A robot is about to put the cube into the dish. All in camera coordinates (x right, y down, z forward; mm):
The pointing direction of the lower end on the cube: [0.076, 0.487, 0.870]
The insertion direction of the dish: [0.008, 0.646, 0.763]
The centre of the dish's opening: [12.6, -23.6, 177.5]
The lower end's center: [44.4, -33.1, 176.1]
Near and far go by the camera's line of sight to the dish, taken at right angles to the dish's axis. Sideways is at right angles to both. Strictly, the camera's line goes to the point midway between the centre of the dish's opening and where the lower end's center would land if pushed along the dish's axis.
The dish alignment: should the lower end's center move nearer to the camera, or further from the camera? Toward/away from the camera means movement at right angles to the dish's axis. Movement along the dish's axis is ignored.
Nearer

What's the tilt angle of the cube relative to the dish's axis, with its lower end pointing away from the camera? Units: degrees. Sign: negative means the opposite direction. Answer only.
12

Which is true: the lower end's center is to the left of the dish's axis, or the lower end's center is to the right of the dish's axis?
Right

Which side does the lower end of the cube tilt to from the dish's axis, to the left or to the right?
Right
